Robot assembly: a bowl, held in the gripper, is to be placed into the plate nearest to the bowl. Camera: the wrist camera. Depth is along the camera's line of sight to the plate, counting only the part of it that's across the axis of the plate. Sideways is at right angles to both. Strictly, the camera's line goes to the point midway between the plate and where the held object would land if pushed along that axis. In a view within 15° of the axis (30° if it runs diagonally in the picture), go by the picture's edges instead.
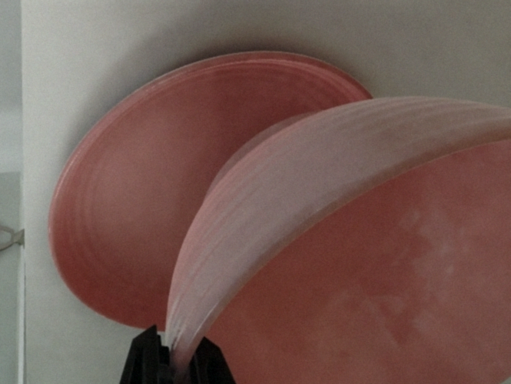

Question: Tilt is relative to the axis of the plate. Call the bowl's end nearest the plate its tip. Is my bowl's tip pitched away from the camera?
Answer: Yes.

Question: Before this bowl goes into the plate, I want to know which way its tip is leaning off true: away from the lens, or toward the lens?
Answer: Away from the lens

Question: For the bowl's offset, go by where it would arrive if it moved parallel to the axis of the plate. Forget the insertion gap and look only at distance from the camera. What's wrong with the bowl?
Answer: Too close to the camera.

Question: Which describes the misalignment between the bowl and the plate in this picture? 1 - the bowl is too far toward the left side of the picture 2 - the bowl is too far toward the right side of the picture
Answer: 2

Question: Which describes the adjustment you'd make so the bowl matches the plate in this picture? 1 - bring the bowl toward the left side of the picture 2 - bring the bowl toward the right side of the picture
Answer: 1
